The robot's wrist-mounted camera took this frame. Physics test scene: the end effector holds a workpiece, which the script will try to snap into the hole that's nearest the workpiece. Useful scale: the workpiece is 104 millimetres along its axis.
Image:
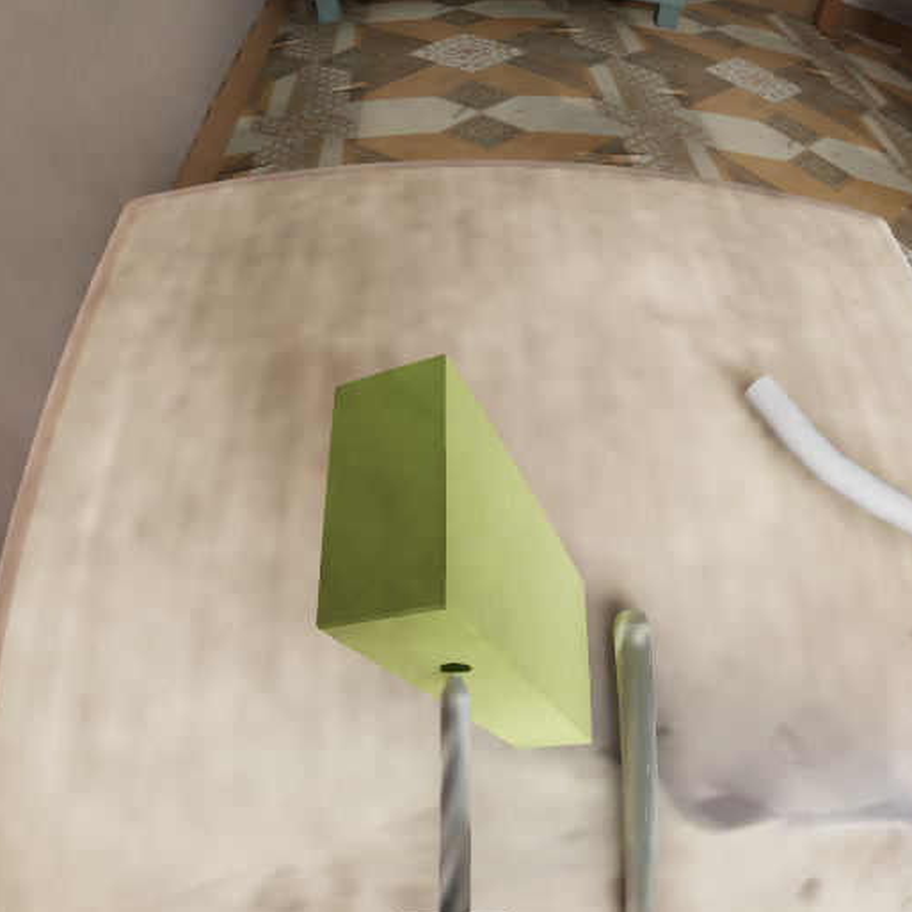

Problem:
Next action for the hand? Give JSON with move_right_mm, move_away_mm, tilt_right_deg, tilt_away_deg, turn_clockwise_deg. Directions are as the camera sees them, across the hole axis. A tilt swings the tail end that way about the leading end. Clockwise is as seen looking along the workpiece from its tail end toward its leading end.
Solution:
{"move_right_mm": -0.1, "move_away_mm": -0.2, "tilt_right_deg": 0, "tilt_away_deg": -13, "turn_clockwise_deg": 0}
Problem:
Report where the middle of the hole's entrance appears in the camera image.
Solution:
[454, 668]
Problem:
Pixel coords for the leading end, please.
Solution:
[455, 676]
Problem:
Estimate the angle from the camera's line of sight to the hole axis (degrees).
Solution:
73°
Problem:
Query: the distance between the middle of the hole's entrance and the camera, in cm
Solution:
11.8 cm
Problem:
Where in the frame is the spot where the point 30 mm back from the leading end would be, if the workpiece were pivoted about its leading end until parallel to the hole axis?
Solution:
[454, 858]
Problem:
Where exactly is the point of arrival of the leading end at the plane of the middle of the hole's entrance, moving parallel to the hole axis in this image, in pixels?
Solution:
[455, 668]
